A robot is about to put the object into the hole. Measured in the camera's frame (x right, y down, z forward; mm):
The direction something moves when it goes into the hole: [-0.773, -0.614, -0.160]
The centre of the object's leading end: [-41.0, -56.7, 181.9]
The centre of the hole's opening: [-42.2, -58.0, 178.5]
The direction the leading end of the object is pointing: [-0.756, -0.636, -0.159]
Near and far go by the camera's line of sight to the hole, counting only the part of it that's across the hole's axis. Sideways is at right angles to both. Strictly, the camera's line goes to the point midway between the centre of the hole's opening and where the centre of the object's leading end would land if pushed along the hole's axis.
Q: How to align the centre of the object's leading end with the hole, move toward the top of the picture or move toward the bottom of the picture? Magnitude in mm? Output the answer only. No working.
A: Up, 1 mm
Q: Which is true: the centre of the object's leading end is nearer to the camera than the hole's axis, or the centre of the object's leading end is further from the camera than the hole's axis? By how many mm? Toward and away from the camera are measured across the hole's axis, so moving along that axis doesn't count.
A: Further, 3 mm
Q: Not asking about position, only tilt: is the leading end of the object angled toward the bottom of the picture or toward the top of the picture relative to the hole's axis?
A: Up
